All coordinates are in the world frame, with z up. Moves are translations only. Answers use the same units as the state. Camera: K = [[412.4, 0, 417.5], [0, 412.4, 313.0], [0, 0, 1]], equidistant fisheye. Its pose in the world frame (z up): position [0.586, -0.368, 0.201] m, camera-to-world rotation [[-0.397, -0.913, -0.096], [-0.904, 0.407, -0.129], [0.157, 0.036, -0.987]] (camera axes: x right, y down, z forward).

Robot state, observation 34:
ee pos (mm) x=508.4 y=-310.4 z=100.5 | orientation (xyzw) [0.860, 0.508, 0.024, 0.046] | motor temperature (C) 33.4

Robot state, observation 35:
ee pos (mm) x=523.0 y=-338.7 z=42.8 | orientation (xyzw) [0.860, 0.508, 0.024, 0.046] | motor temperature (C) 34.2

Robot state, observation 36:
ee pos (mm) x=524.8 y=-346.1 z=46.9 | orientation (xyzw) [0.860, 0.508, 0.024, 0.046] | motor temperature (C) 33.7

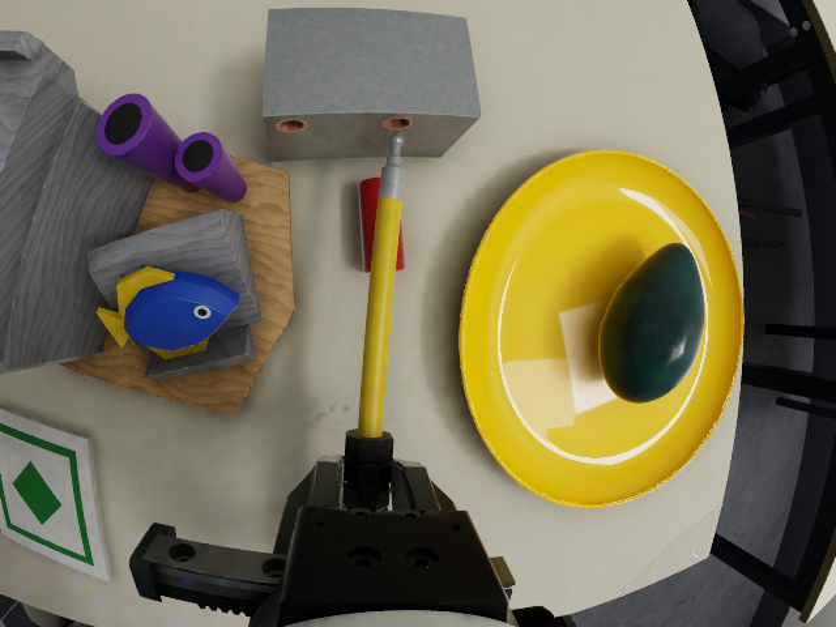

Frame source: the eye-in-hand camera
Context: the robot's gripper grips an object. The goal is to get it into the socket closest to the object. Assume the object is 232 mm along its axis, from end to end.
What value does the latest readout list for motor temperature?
33.7 C

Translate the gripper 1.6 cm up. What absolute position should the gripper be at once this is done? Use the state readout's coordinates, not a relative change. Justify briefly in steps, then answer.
Now at x=524.8 y=-346.1 z=46.9
Move by x=0.0 y=0.0 z=16.0
x: 524.8 + 0.0 = 524.8
y: -346.1 + 0.0 = -346.1
z: 46.9 + 16.0 = 62.9
=> x=524.8 y=-346.1 z=62.9

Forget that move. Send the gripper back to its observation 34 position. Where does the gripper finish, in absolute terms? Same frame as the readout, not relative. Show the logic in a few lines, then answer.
Now at x=524.8 y=-346.1 z=46.9
Move by x=-16.4 y=35.7 z=53.6
x: 524.8 - 16.4 = 508.4
y: -346.1 + 35.7 = -310.4
z: 46.9 + 53.6 = 100.5
=> x=508.4 y=-310.4 z=100.5
